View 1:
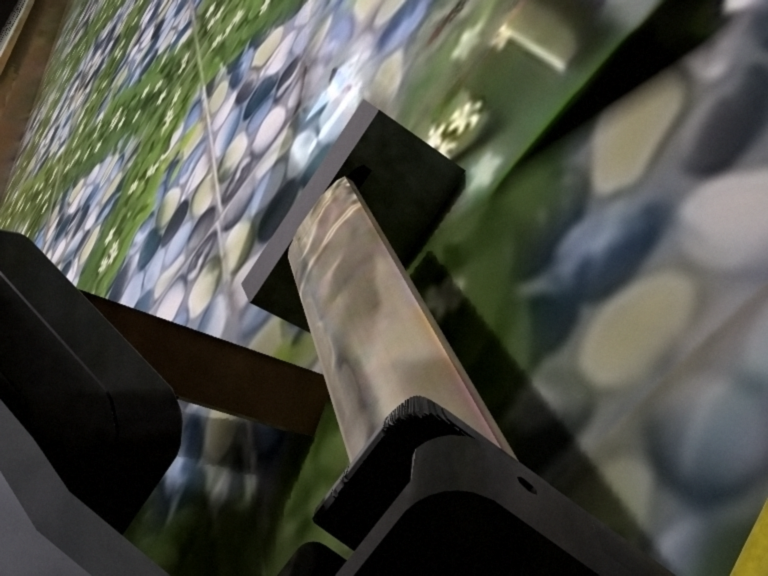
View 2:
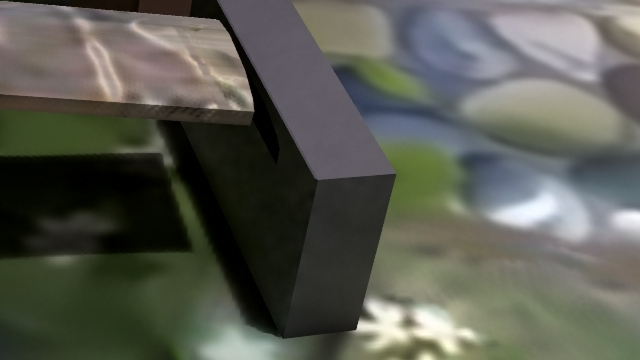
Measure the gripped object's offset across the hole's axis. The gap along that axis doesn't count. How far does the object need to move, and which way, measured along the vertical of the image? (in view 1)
2 mm toward the top
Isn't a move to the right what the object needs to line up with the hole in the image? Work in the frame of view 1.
Yes
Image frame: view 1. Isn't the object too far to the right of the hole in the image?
No
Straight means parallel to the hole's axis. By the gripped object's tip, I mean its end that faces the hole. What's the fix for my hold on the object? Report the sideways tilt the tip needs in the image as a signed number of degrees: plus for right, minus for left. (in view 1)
-7°
